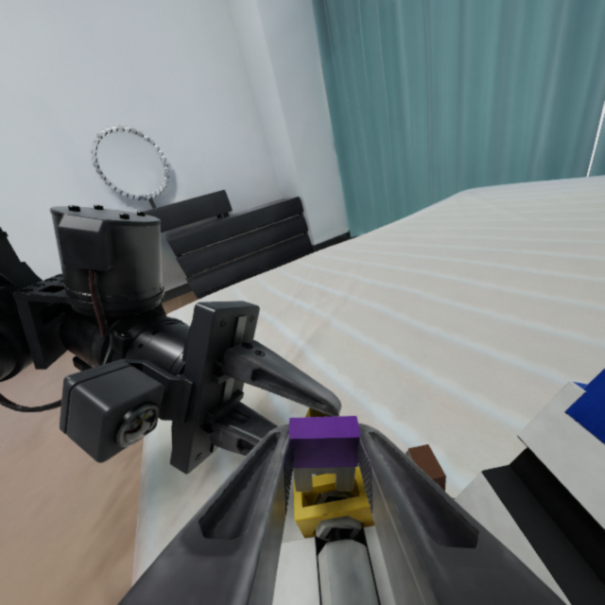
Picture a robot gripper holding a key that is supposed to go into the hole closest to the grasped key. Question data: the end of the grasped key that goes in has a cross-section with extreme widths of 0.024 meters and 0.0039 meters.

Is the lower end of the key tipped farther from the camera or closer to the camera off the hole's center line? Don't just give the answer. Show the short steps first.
Lower end at (324, 489)
30 mm back along its center line: (323, 448)
If it were straight, that would be at (307, 447)
The difference has a component of 6.8 px closer to the camera
At about 2.65 px/mm, that's 6.8 / 2.65 = 2.6 mm
Its top leans asin(2.6 / 30) = 5° that way, so its lower end points farther from the camera
Answer: Farther
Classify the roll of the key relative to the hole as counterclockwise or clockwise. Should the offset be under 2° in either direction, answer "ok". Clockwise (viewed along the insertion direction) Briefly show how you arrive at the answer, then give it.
Across its lower end, its midline runs from (297, 489) to (350, 488)
Matched to the hole, that would run from (297, 491) to (350, 486)
So it's rolled about 3° clockwise
Answer: Clockwise
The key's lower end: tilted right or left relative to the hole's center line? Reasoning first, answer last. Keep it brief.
Lower end at (324, 489)
30 mm back along its center line: (323, 448)
If it were straight, that would be at (307, 447)
The difference has a component of 15.0 px right
At about 2.77 px/mm, that's 15.0 / 2.77 = 5.4 mm
Its top leans asin(5.4 / 30) = 10° that way, so its lower end points left
Answer: Left
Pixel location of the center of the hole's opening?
(329, 492)
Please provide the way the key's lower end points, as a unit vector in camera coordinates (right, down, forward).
[0.04, 0.88, 0.47]
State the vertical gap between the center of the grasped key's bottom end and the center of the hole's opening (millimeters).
3.2 mm
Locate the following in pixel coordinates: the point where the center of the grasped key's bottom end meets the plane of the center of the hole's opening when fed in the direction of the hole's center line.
(325, 492)
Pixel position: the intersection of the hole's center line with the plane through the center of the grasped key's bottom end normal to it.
(328, 489)
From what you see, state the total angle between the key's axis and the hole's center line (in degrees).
12°
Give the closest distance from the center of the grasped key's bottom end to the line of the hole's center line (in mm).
1.8 mm
